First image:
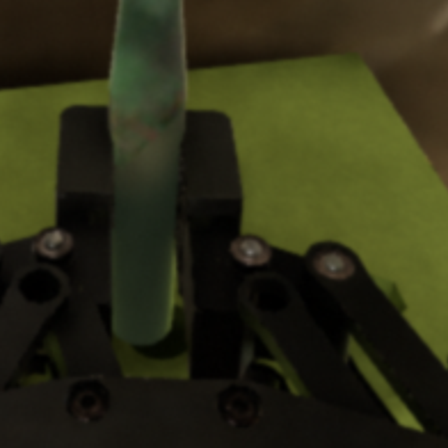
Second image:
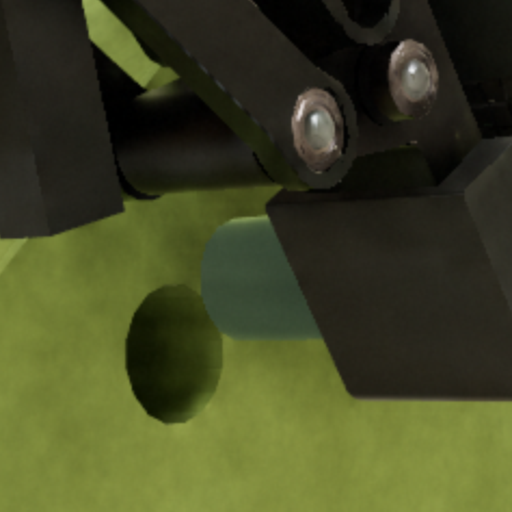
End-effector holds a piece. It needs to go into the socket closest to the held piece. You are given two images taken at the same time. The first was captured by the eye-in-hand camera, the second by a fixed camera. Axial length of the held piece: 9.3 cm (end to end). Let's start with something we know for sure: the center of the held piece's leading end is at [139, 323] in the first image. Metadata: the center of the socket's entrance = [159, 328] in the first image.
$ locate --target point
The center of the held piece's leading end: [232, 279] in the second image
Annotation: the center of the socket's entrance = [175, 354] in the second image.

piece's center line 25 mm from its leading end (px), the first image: [144, 197]
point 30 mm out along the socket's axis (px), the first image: [165, 181]
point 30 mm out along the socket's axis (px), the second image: [462, 348]
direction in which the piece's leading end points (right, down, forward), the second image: [-0.76, 0.07, 0.64]
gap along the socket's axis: 6.4 mm
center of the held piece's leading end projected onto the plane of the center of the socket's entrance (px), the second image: [176, 282]
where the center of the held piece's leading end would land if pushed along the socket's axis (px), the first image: [138, 353]

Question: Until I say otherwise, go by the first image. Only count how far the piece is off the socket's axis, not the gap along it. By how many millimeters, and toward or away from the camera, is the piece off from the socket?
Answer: 5.1 mm toward the camera.

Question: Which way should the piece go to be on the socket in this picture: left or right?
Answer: right

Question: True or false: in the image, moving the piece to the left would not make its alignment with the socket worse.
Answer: False

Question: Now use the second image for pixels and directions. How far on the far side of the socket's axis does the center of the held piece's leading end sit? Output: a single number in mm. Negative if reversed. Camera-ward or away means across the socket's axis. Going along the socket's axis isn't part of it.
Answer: 0.4
